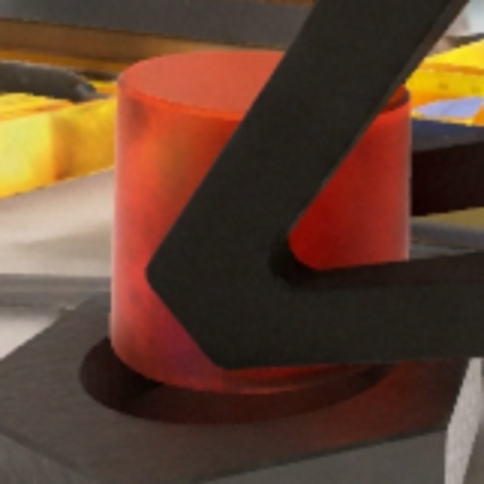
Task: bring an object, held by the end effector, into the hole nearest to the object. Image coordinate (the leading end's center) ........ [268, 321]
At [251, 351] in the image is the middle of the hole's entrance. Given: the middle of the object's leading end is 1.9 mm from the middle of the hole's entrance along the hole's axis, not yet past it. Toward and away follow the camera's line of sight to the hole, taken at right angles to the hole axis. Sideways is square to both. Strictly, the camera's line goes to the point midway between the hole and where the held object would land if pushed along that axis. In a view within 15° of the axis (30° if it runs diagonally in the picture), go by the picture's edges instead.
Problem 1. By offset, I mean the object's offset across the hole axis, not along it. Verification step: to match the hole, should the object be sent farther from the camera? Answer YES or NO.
NO

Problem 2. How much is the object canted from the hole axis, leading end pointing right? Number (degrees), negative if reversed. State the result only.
-1

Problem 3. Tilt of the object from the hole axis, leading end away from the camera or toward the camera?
Away

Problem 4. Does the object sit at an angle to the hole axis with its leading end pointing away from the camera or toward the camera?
Away

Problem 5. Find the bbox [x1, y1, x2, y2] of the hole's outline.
[79, 296, 402, 425]

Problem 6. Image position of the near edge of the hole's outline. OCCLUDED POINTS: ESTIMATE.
[250, 423]

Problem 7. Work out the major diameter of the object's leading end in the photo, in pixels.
298 px

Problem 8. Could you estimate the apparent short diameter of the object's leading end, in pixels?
127 px

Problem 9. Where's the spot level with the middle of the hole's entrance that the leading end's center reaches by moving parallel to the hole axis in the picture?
[268, 334]

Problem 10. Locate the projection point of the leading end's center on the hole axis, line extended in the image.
[251, 337]
